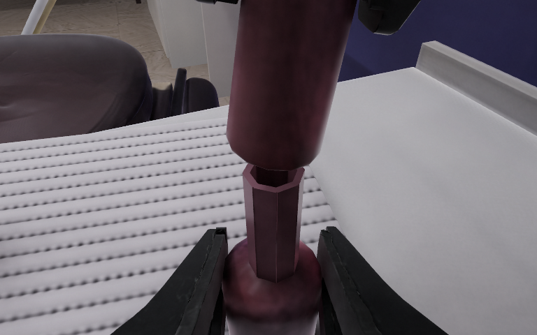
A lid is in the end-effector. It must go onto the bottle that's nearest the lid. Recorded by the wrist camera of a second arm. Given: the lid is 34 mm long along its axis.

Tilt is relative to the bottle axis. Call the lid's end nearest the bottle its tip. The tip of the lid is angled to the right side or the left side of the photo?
It is angled to the left side.

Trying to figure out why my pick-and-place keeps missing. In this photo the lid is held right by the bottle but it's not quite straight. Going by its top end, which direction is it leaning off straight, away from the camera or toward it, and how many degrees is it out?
Away from the camera, 2°

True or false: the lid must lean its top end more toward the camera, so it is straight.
True

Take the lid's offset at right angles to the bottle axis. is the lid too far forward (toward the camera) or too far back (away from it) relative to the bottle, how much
too far forward, 4.8 mm
